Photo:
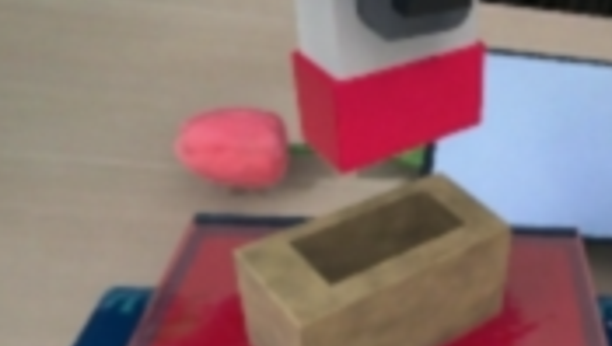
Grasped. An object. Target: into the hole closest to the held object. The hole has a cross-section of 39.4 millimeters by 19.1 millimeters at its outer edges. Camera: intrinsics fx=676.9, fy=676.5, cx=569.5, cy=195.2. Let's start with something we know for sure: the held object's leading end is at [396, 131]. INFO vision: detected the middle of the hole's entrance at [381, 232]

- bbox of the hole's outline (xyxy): [288, 189, 467, 286]
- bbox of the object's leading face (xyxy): [301, 95, 482, 176]
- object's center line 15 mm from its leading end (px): [393, 73]
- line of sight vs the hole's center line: 51°
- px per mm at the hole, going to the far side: 2.5
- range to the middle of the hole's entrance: 17.8 cm
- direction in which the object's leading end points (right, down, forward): [-0.12, 0.80, 0.59]
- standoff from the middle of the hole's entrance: 28.5 mm
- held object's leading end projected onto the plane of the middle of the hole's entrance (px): [396, 227]

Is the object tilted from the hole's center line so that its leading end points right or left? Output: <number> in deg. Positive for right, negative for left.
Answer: 2
